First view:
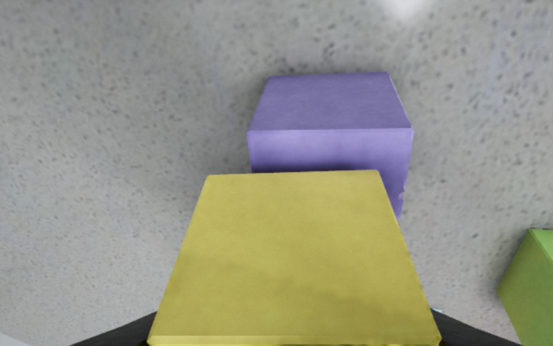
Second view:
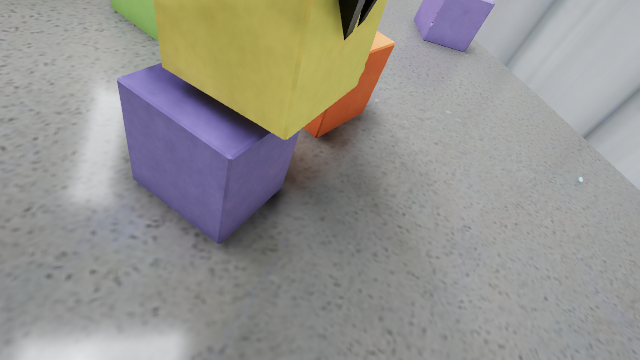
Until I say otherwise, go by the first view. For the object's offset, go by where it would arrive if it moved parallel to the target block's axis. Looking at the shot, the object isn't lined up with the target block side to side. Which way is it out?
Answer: Left

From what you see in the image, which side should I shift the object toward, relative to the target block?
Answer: The right

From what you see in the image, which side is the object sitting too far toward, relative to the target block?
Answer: The left

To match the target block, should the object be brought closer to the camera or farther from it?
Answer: Closer

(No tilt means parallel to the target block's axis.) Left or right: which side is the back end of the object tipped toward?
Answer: Right

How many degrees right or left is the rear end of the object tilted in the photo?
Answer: 4° right.
